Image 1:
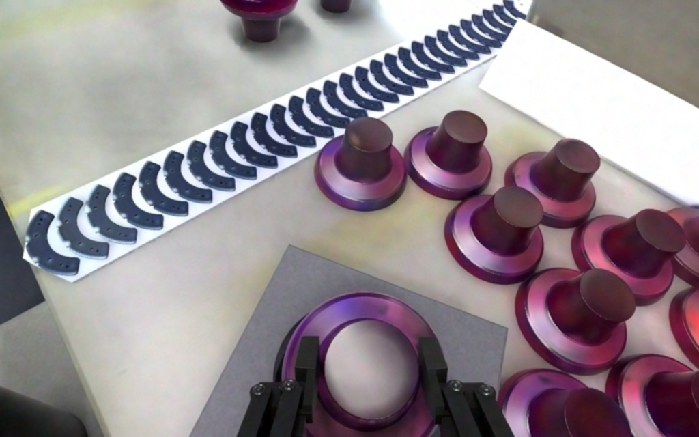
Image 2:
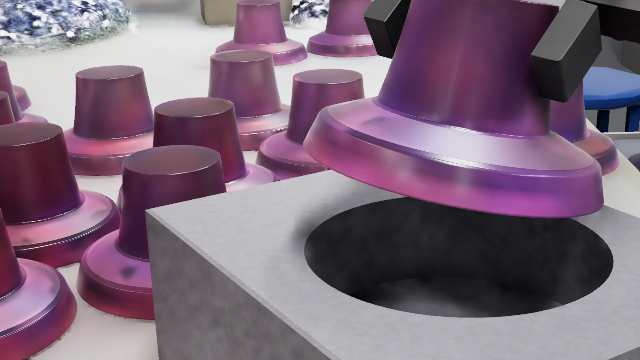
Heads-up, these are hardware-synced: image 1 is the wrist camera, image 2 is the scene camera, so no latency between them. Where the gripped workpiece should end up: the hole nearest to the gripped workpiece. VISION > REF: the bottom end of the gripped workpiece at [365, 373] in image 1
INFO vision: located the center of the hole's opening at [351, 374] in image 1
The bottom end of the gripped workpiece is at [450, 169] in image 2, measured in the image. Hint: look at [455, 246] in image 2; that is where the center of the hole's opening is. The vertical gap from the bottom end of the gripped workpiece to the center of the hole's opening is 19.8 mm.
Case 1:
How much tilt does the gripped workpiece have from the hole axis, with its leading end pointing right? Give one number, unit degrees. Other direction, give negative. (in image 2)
-10
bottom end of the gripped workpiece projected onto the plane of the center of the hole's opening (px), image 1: [359, 382]
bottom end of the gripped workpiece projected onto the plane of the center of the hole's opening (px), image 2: [448, 238]
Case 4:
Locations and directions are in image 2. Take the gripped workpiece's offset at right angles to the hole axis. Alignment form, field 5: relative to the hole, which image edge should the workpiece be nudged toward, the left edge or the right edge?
Right edge
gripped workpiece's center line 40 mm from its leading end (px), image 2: [482, 18]
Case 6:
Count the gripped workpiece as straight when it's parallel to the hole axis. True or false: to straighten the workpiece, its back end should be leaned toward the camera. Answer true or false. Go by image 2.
true
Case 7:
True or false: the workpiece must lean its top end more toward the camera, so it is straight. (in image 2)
True
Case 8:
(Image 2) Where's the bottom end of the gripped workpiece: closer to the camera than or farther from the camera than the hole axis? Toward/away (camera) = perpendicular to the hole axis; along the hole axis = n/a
farther
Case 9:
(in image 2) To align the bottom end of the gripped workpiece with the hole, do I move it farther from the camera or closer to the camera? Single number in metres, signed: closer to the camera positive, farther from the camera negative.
0.0053
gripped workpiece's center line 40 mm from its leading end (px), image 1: [370, 368]
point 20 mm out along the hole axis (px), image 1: [356, 365]
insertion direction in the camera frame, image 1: [-0.12, 0.54, 0.84]
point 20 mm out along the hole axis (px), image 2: [457, 175]
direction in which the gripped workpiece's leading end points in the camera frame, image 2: [-0.16, 0.96, 0.24]
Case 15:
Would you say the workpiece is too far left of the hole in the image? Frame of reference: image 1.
No
